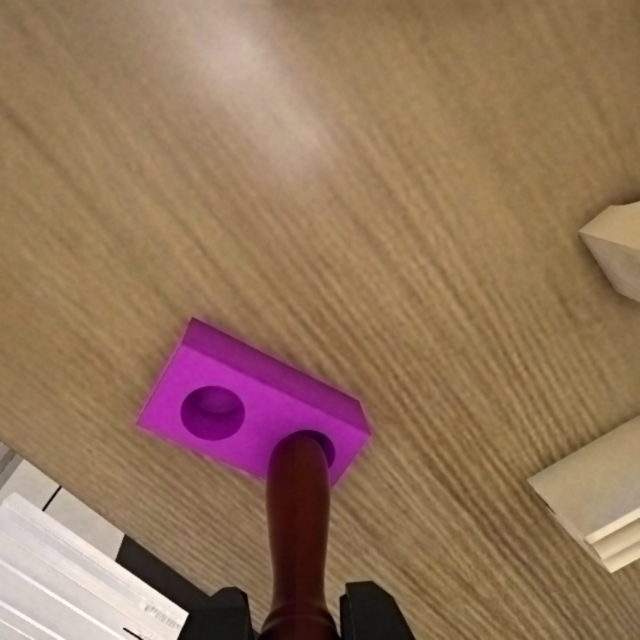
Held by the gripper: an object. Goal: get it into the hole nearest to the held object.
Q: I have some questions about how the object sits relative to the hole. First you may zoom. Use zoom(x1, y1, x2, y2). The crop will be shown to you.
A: zoom(80, 320, 400, 640)
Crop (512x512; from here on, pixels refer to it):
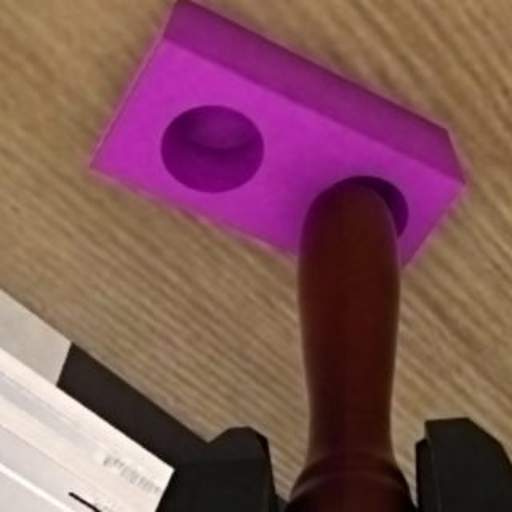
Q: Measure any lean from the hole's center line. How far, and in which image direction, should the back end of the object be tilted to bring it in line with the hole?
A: 3.2° to the right
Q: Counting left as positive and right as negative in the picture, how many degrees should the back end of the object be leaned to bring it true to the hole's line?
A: -3.2°
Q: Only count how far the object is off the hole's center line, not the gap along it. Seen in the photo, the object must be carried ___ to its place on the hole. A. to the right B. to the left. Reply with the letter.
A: A
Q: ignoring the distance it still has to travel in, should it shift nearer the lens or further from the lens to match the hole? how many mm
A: further from the lens, 2.3 mm
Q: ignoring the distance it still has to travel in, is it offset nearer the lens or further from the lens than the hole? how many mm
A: nearer the lens, 2.3 mm
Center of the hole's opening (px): (360, 216)
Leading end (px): (348, 216)
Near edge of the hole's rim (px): (356, 176)
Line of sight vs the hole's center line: 37.1°
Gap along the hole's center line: 2.6 mm
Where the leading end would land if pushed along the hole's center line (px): (347, 208)
